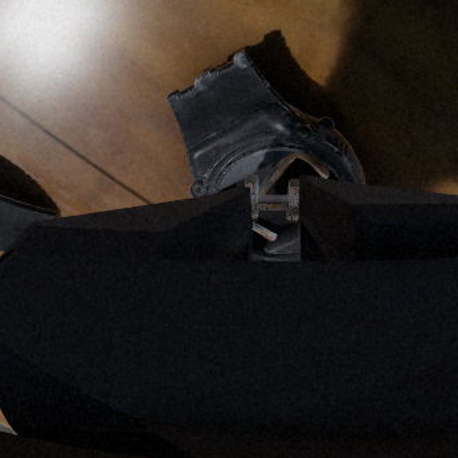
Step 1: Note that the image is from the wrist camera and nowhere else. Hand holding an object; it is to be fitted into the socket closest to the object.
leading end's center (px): (273, 194)
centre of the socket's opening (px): (280, 208)
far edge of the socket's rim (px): (279, 257)
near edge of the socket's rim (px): (282, 150)
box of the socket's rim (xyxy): [215, 150, 345, 256]
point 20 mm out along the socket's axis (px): (280, 255)
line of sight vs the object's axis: 40.6 degrees
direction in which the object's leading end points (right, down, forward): [-0.03, -0.60, 0.80]
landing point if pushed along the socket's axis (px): (273, 187)
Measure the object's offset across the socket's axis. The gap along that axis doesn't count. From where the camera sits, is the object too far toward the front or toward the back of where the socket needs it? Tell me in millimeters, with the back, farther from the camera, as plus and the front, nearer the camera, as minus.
-6.8 mm
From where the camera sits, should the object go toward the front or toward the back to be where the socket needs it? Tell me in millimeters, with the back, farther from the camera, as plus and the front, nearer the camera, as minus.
+6.8 mm
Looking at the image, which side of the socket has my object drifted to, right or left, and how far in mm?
Left, 2.1 mm
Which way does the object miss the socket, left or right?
left
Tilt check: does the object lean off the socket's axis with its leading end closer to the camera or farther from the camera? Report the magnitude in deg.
6.9 degrees closer
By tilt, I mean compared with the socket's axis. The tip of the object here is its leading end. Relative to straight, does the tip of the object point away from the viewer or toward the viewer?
toward
